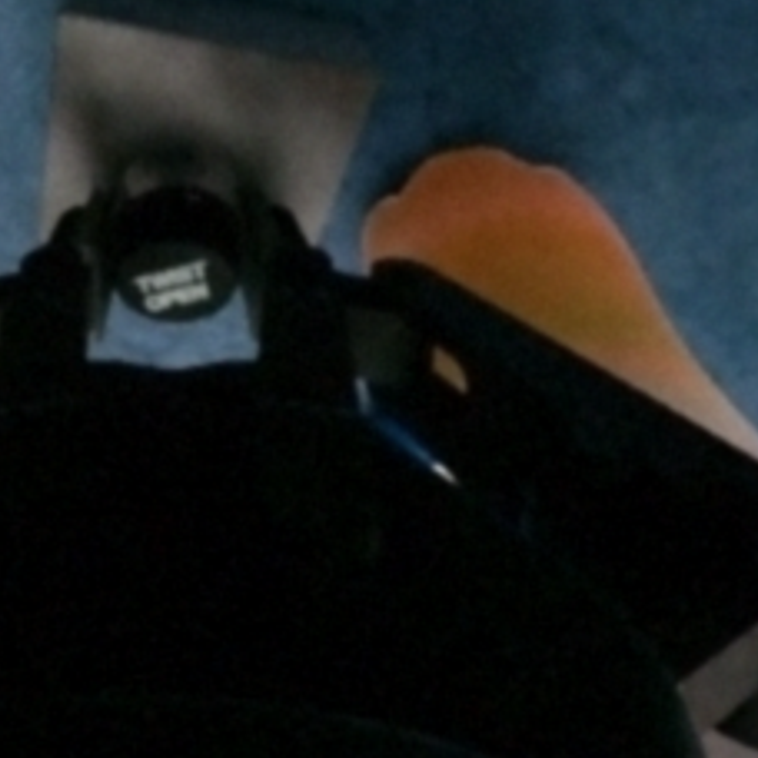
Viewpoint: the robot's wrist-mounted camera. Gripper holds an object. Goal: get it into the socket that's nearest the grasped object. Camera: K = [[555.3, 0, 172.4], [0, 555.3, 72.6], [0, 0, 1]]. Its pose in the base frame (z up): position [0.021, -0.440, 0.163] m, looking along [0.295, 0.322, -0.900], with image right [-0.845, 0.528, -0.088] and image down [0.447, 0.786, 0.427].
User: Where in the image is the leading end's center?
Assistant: [177, 231]

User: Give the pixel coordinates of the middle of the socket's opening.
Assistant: [180, 201]

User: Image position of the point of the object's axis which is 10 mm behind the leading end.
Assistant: [177, 261]

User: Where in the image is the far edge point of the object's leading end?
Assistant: [172, 273]

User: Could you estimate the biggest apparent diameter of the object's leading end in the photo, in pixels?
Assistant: 123

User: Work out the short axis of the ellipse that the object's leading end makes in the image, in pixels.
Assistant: 88

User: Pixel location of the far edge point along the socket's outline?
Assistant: [174, 248]

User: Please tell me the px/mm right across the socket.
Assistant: 3.5

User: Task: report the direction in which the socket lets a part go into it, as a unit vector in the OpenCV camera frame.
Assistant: [0.09, -0.43, 0.90]

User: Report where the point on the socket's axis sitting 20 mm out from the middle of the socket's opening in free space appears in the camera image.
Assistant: [174, 251]

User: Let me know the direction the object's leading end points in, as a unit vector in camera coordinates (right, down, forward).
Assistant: [0.01, -0.51, 0.86]

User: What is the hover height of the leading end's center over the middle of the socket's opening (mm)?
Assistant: 12.6

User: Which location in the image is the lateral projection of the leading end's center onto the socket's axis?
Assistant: [176, 231]

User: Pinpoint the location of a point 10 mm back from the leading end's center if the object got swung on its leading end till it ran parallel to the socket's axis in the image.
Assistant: [174, 259]

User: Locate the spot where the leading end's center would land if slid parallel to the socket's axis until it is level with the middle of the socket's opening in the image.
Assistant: [181, 201]

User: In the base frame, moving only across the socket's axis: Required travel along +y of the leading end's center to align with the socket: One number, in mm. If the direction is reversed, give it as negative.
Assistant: -0.2

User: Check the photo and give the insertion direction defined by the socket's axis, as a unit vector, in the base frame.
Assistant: [0.00, 0.00, -1.00]

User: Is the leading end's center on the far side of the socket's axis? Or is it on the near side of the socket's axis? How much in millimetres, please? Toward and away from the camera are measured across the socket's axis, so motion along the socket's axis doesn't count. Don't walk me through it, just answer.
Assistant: 0.1 mm to the far side

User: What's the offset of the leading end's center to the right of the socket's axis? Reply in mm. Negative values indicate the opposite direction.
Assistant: 0.2

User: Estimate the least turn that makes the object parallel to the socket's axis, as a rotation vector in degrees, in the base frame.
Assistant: [7, 1, 0]

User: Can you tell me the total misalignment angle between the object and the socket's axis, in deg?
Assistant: 6.8
